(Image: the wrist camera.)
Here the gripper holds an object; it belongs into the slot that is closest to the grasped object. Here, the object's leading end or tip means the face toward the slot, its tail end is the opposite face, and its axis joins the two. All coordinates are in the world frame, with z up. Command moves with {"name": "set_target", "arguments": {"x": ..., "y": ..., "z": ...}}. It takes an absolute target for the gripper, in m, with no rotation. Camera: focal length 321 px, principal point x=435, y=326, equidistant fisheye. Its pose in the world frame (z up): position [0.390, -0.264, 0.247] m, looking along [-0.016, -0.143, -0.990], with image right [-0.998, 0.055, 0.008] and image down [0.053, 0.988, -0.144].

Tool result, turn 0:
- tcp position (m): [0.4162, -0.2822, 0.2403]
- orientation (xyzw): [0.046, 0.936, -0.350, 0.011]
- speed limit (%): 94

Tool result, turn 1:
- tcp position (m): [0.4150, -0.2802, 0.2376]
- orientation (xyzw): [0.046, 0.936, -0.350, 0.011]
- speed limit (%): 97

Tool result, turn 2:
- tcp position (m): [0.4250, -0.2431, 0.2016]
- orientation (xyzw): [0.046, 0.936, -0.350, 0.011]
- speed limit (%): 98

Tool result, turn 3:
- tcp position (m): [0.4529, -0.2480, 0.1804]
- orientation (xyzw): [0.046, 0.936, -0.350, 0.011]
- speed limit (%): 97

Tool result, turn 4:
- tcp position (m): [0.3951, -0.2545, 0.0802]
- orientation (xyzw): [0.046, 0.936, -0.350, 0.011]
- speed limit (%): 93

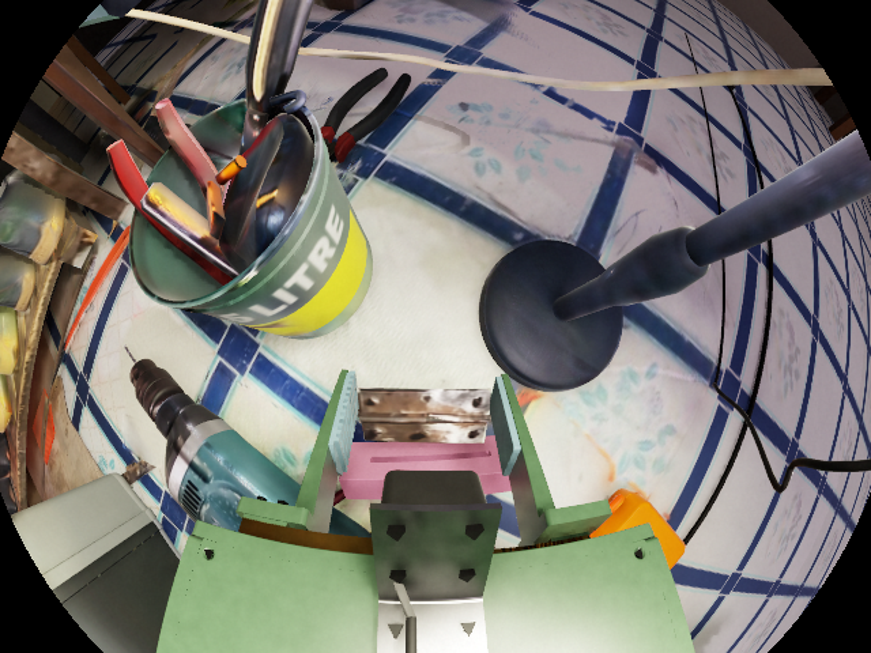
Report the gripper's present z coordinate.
0.0802 m

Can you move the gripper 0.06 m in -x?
{"name": "set_target", "arguments": {"x": 0.3351, "y": -0.2545, "z": 0.0802}}

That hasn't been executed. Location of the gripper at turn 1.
[0.4150, -0.2802, 0.2376]
